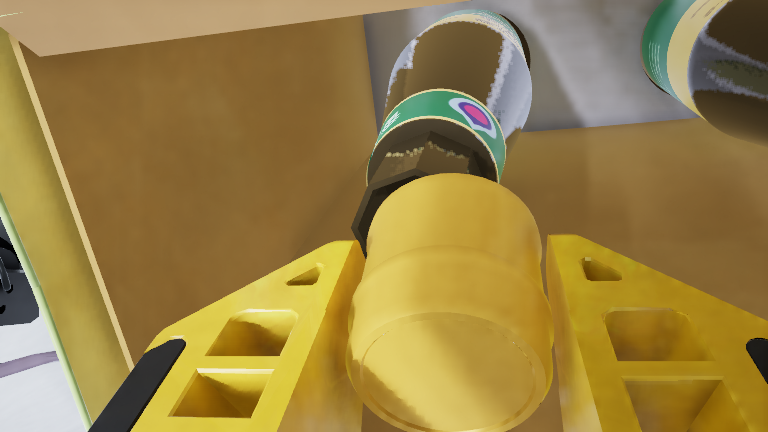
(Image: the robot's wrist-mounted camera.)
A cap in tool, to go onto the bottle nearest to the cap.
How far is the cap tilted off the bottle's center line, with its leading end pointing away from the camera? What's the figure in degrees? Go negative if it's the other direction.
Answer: -12
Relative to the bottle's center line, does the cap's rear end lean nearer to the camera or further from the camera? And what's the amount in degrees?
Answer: further, 12°
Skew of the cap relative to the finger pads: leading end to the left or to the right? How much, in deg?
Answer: 0°
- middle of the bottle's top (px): [414, 231]
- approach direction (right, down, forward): [0.18, -0.38, 0.91]
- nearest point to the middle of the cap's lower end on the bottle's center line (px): [409, 247]
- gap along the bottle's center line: 8 mm
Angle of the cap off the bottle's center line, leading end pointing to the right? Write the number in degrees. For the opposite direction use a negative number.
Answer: -5
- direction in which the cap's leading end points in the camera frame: [0.12, -0.58, 0.81]
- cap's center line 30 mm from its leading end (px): [447, 362]
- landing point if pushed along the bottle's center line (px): [455, 229]
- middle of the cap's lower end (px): [452, 245]
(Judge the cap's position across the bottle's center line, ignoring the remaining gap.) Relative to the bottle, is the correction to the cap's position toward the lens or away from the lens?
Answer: Away from the lens
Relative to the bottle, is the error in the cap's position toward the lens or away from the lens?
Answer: Toward the lens
